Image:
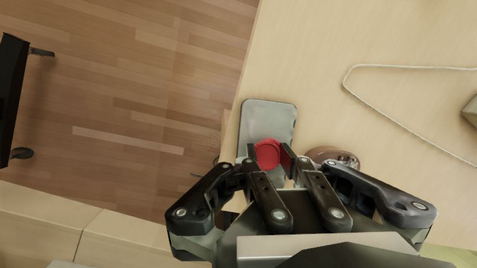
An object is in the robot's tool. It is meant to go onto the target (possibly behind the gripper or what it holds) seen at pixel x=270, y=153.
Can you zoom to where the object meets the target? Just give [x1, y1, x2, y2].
[210, 110, 310, 210]
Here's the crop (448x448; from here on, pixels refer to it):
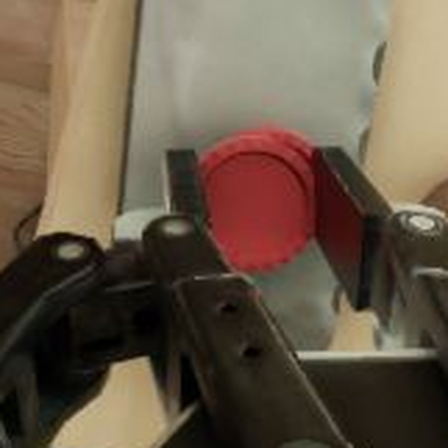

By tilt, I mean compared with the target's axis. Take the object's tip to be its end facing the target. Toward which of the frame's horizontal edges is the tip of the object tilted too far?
Toward the bottom edge
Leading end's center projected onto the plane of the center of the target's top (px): [243, 192]
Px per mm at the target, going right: 3.9
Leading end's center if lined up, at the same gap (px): [276, 201]

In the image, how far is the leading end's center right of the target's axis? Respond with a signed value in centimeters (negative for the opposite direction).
-0.7
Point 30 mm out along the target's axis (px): [310, 245]
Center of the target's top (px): [269, 192]
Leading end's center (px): [249, 201]

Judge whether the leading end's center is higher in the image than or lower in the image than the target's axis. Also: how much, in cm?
0.0 cm
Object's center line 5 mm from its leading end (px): [252, 204]
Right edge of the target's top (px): [331, 190]
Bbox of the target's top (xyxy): [206, 131, 331, 251]
